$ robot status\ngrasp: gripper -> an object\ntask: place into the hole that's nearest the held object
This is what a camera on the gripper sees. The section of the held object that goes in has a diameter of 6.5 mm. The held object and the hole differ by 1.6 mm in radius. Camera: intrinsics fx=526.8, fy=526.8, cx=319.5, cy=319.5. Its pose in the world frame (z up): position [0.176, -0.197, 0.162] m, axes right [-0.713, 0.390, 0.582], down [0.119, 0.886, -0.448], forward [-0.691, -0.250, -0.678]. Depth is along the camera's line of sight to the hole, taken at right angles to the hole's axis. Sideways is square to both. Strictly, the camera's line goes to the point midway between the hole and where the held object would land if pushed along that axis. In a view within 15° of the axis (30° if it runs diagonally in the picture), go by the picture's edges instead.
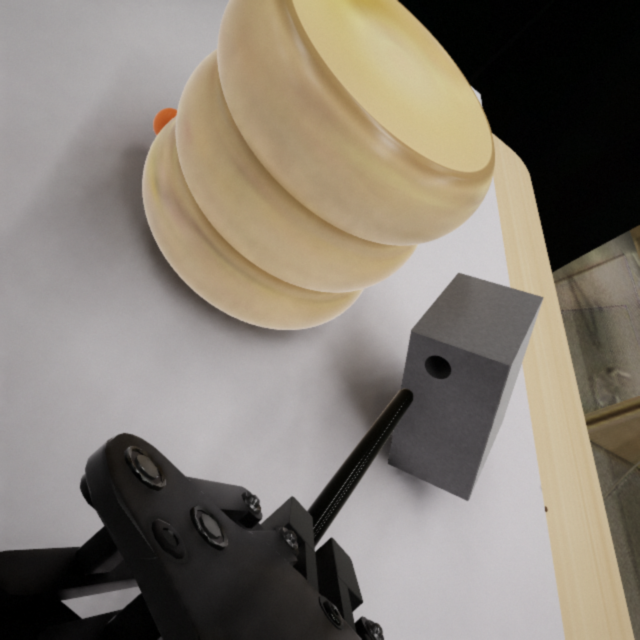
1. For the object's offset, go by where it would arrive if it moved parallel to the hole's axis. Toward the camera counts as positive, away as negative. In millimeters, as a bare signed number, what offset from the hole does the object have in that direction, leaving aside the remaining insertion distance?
-4

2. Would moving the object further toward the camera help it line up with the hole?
Yes

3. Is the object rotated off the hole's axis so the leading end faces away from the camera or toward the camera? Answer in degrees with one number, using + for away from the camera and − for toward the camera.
0

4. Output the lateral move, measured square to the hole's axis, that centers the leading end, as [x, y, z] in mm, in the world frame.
[-0.7, 1.7, 4.7]

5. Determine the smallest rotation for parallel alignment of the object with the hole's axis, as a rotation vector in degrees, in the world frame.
[0, 0, 0]

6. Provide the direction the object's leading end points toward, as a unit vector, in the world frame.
[-0.93, -0.38, -0.01]

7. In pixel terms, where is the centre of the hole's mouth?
(437, 367)

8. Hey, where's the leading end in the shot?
(408, 392)

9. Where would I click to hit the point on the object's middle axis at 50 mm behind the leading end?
(336, 493)

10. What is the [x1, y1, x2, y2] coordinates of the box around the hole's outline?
[424, 355, 451, 379]

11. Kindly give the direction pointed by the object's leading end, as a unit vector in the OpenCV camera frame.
[0.51, -0.44, 0.74]

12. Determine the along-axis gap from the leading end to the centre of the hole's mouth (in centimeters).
1.6 cm

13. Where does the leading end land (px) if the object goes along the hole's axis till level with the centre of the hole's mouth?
(425, 368)
